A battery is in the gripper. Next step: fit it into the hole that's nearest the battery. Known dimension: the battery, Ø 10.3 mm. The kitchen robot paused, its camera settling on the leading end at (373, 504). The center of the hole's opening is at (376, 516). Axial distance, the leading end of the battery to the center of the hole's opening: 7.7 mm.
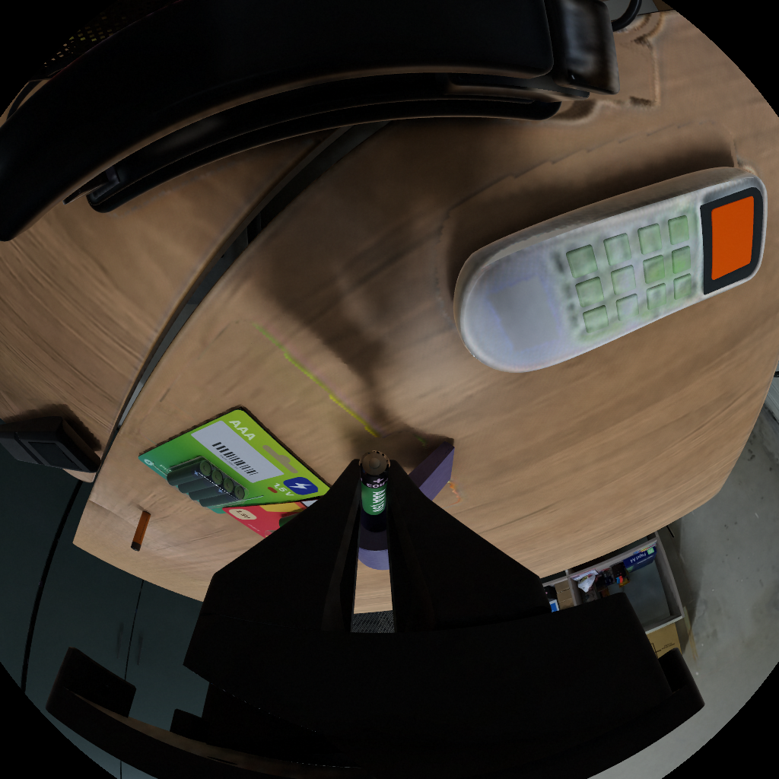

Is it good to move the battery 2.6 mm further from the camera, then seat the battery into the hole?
Not yet. That move goes the wrong way. Tilt the battery's tail end 5° to the left and 10° further from the camera, pivoting on its leading end. Move the battery 2.6 mm nearer to the camera. Then push it straight in.
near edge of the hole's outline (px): (381, 531)
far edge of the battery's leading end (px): (371, 494)
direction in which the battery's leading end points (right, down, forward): [-0.05, 0.62, 0.79]
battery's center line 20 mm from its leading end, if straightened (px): (367, 482)
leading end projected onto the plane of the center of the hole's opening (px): (375, 511)
